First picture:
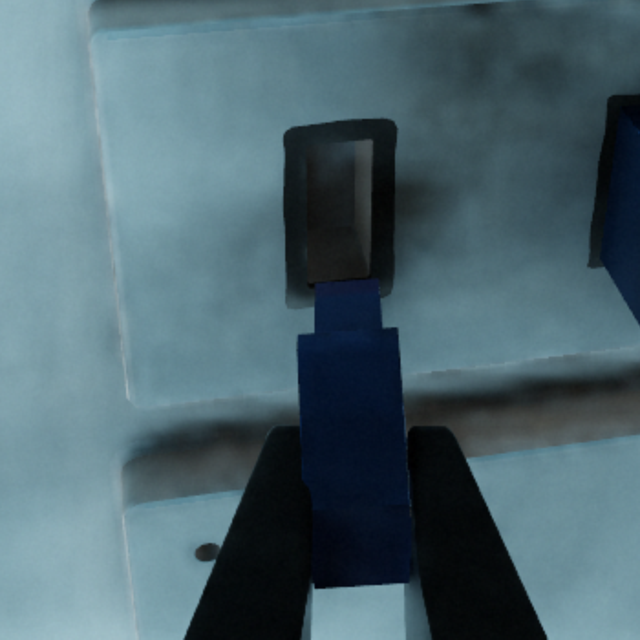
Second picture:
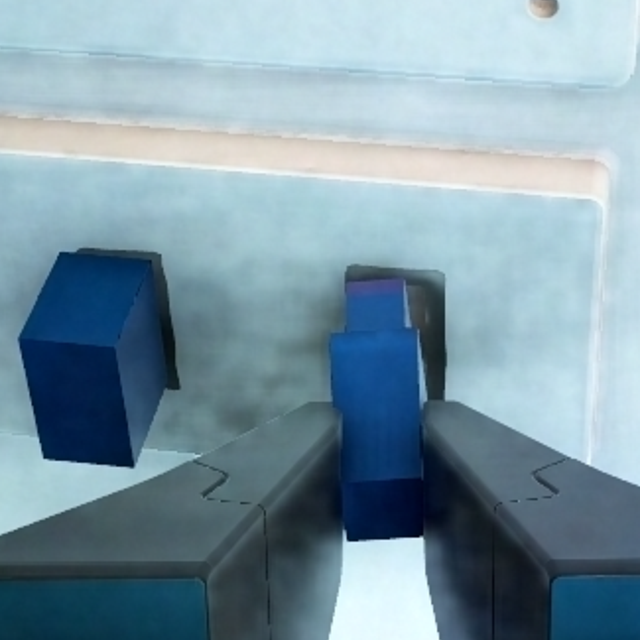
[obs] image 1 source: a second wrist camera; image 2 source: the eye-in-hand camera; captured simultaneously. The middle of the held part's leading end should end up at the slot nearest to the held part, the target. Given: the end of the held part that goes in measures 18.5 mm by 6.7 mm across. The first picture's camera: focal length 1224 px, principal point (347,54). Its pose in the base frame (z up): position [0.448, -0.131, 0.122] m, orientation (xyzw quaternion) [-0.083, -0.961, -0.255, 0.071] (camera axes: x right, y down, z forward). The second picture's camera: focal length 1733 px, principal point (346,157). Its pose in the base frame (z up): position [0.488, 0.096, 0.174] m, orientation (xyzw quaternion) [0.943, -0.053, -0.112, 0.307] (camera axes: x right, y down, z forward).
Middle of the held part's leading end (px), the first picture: (353,350)
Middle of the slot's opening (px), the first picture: (340,216)
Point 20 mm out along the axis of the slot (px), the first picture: (376,340)
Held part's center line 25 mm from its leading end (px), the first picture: (360,539)
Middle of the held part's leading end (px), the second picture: (384,337)
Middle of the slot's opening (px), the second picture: (397,342)
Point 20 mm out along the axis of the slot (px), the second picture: (370,457)
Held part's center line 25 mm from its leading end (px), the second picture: (384,502)
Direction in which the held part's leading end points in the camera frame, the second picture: [0.02, -0.63, 0.78]
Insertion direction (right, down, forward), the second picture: [0.18, -0.59, 0.79]
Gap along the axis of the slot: 10.2 mm
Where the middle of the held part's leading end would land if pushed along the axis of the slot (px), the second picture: (397,281)
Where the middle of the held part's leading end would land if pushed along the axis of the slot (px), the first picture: (337,288)
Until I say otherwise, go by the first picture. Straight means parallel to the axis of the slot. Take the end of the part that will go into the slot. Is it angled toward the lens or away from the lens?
Away from the lens
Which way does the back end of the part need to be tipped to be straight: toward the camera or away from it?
The back end needs to be tipped away from the camera.
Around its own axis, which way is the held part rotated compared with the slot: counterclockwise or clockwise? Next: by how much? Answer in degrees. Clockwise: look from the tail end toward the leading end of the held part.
Counterclockwise, 4.4°
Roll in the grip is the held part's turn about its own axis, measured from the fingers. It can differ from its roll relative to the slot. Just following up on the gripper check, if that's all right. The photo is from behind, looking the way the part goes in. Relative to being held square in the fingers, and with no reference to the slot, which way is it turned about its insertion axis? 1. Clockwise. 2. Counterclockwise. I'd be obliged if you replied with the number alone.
2
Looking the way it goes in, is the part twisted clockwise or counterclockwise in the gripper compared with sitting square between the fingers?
It's twisted counterclockwise in the gripper.
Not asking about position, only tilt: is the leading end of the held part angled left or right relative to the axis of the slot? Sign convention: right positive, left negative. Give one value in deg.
8.5
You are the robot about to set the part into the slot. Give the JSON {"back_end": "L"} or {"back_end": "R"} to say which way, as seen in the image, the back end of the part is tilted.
{"back_end": "L"}
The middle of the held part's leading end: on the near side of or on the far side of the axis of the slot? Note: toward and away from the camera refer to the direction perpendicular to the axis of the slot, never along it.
Far side
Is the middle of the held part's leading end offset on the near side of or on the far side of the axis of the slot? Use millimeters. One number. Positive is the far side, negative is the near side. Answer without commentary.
9.9
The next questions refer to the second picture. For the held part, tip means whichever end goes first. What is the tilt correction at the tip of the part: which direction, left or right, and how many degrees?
Right, 9.5°
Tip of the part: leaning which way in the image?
Left
